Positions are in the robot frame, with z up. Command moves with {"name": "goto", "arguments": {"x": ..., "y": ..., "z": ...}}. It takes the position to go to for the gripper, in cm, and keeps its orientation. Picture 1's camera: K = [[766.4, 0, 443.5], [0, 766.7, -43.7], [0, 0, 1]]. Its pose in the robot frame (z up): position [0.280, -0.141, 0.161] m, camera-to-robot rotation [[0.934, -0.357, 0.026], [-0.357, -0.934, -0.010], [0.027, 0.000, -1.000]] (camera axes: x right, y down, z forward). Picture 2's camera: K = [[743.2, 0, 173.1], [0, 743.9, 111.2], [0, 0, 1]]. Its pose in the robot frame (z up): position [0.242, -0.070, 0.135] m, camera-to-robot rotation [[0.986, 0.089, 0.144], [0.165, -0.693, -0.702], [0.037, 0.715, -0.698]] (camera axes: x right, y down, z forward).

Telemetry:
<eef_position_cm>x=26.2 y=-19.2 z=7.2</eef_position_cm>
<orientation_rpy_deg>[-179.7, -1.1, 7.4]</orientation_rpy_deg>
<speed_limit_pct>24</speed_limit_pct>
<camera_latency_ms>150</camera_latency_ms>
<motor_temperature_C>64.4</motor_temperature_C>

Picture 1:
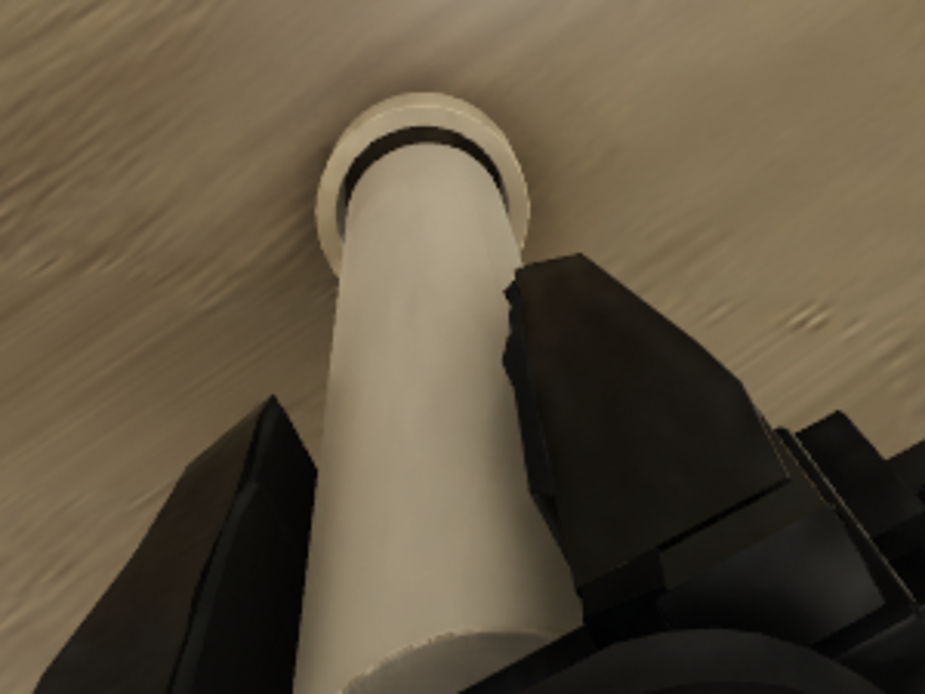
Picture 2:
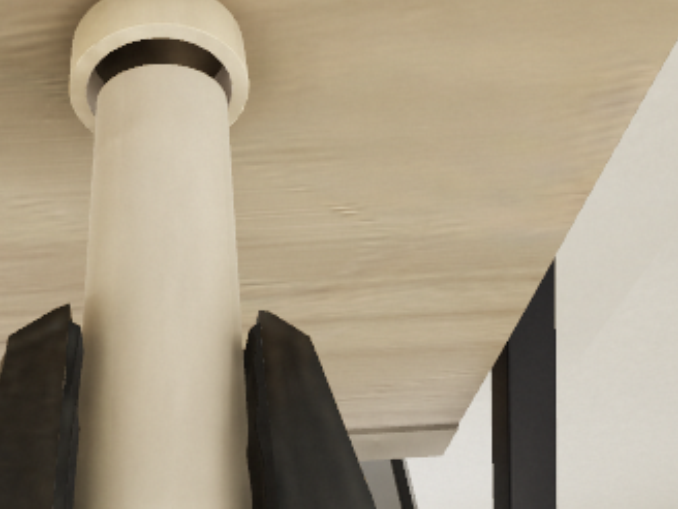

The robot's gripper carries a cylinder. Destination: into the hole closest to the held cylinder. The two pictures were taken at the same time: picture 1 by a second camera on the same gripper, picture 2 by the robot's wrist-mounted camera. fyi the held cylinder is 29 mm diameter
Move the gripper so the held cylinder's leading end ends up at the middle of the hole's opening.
{"name": "goto", "arguments": {"x": 26.1, "y": -19.2, "z": 6.9}}
